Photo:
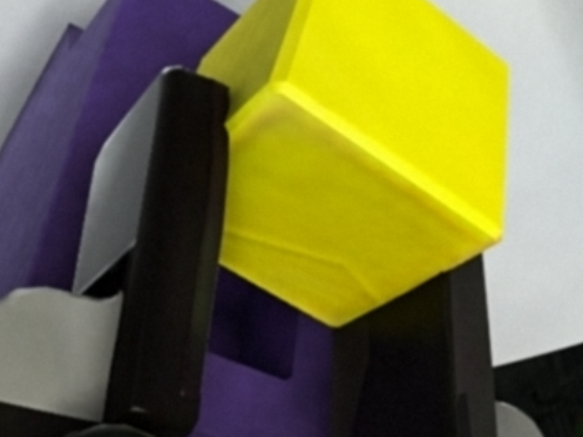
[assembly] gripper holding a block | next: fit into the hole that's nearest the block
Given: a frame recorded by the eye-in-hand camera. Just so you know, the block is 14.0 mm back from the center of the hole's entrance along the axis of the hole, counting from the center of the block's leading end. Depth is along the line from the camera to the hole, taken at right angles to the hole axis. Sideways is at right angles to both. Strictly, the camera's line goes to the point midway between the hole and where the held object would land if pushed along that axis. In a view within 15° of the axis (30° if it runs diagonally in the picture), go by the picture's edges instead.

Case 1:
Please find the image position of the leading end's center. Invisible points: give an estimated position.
(264, 192)
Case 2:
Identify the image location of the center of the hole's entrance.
(210, 252)
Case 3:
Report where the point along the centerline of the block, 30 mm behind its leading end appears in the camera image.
(418, 72)
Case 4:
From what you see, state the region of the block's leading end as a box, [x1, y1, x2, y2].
[132, 60, 367, 333]
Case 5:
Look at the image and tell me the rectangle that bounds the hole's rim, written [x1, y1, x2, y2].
[85, 124, 310, 382]
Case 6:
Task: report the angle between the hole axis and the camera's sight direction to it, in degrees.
39 degrees
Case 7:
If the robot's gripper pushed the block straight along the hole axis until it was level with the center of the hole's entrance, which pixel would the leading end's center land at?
(210, 233)
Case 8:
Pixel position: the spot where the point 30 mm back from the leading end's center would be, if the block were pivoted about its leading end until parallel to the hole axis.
(420, 74)
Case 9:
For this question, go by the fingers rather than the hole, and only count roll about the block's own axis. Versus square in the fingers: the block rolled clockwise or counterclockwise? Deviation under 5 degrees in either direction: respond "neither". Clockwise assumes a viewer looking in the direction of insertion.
Clockwise
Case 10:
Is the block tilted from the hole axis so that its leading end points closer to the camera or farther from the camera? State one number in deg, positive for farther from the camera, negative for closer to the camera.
0
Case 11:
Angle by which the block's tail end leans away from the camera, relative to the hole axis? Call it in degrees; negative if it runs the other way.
0
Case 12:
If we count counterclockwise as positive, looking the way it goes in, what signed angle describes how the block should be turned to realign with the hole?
7°
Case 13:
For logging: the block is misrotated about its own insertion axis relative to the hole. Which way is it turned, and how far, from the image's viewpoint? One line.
clockwise 7 degrees
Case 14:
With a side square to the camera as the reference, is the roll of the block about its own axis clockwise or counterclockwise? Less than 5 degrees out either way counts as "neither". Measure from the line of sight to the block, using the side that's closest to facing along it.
Counterclockwise
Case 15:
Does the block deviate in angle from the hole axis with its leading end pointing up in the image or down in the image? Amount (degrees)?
0 degrees
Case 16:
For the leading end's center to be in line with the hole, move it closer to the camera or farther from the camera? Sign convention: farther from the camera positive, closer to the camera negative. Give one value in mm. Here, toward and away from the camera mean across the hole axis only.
-2.1
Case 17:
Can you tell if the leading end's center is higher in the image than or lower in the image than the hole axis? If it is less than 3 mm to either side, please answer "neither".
neither
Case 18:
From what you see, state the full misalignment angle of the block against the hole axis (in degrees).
0 degrees
